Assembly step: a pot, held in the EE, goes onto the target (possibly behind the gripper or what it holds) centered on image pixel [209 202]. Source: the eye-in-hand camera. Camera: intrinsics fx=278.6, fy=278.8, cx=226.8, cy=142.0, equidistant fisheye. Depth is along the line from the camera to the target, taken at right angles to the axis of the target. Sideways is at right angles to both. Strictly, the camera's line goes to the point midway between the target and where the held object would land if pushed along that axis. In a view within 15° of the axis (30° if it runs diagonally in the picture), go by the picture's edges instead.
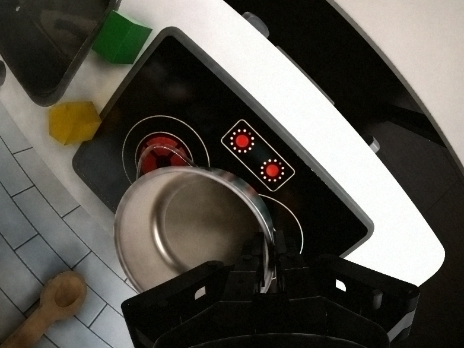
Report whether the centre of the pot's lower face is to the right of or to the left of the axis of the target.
Right
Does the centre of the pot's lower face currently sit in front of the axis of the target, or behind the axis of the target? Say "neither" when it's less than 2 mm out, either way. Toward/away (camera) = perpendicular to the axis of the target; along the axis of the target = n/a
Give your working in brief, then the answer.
Leading end at (209, 229), target at (209, 202)
Gap along the axis ≈ 31.7 mm
Pushed straight on, it lands at (217, 213)
Its miss has a component of 6.2 px away from the viewer
Scale that way ≈ 0.91 px/mm
Offset = 6.2 / 0.91 = 6.8 mm
Answer: Behind
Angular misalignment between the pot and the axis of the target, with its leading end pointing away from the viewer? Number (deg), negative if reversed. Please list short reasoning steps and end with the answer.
Leading end at (209, 229)
50 mm back along its center line: (186, 252)
If it were straight, that would be at (192, 265)
The difference has a component of 7.6 px toward the viewer
At about 1.05 px/mm, that's 7.6 / 1.05 = 7.2 mm
Its tail end leans asin(7.2 / 50) = 8° that way, so its leading end points away from the viewer
Answer: 8
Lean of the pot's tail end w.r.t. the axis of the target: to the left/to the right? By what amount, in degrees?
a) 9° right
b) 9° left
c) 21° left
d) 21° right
b
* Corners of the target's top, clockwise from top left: (168, 31), (370, 231), (242, 317), (74, 165)
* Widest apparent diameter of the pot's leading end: 114 px
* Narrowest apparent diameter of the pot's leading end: 101 px
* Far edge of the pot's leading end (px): (186, 270)
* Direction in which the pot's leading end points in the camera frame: [0.26, -0.03, 0.97]
